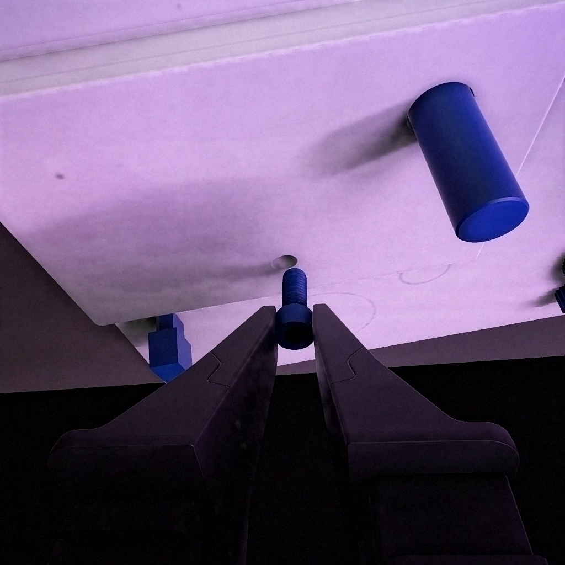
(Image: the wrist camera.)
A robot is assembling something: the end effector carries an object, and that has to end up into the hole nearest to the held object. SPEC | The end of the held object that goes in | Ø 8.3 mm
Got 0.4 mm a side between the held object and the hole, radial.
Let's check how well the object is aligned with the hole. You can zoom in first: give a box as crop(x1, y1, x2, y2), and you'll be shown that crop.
crop(230, 230, 390, 390)
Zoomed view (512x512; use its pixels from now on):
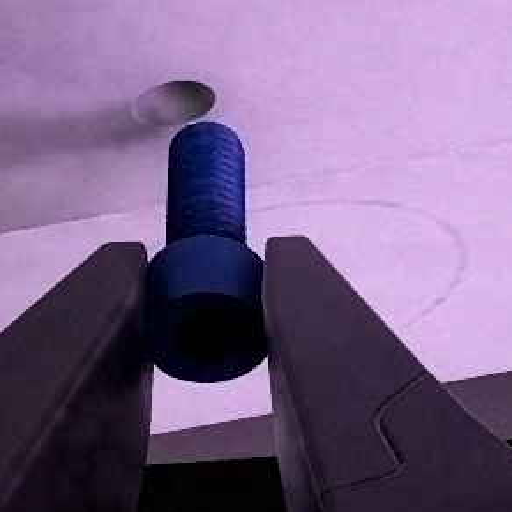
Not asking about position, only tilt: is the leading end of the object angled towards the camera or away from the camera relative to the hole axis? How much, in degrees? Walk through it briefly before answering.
If it were straight, the object would be seen about 60° from end-on
It's seen about 40° from end-on
Its back end leans 60 - 40 = 20° towards the camera, so its leading end points away from the camera
=> 20° away
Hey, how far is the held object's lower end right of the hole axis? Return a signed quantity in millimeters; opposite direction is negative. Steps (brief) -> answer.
Leading end at (206, 150), hole at (174, 105)
Gap along the axis ≈ 6.4 mm
Pushed straight in, it lands at (196, 100)
Its miss has a component of 23.1 px right
Scale that way ≈ 9.15 px/mm
Offset = 23.1 / 9.15 = 2.5 mm
=> 2.5
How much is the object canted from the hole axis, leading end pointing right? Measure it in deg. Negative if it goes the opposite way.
7
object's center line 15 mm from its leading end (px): (208, 246)
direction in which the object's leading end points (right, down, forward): [0.01, -0.65, 0.76]
